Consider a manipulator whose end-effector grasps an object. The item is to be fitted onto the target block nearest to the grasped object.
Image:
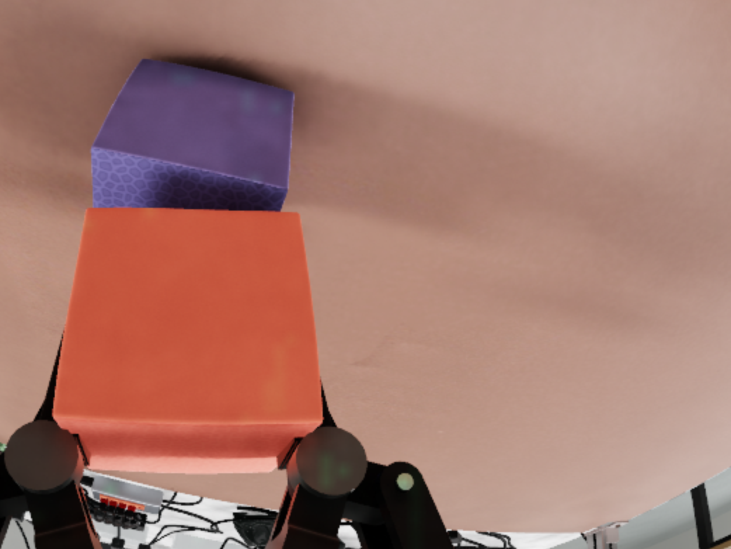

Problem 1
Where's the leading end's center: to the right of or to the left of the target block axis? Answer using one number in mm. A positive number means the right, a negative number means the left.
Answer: 6
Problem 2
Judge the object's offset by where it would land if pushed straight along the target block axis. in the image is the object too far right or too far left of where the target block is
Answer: too far right
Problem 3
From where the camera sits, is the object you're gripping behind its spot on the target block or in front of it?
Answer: Behind
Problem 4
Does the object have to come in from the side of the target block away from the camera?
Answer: Yes
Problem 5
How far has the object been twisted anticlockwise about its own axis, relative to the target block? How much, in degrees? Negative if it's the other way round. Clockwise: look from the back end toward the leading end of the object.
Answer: 2.7
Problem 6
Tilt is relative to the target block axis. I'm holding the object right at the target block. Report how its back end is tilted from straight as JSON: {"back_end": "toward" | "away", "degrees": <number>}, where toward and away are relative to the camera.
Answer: {"back_end": "away", "degrees": 5.2}
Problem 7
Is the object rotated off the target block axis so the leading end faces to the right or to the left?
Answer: Left
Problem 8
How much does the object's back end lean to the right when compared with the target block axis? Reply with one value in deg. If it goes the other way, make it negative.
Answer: 12.0
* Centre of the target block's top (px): (177, 236)
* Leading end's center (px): (187, 267)
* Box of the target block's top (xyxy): [89, 146, 289, 308]
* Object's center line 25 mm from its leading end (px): (186, 337)
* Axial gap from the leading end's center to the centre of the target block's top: 10 mm
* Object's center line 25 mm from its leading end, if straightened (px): (170, 331)
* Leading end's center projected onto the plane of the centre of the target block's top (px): (193, 245)
